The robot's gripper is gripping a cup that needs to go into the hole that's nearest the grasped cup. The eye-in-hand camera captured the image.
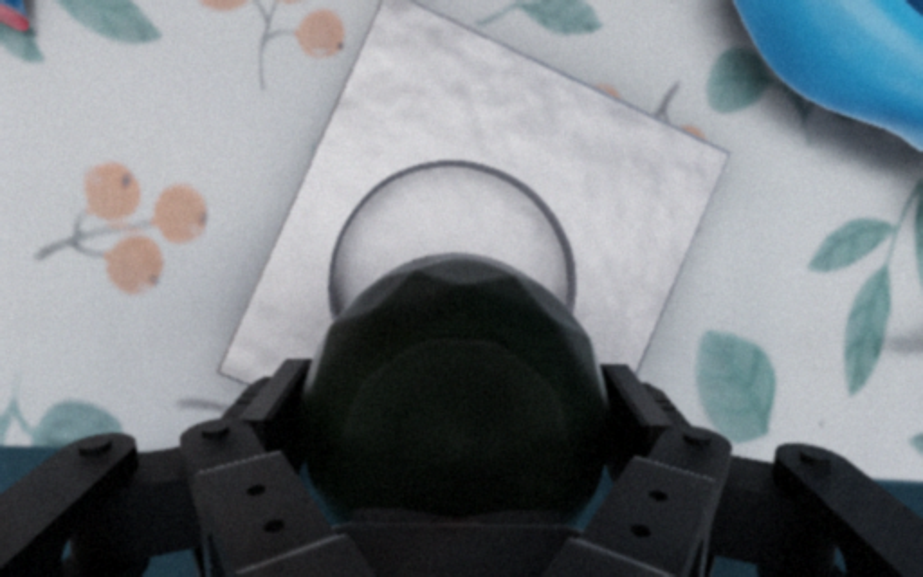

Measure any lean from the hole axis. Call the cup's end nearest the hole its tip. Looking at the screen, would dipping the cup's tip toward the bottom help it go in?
Yes

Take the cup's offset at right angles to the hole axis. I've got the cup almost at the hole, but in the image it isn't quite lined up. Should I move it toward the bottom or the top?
top

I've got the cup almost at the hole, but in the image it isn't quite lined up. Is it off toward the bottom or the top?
bottom

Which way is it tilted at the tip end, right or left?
right
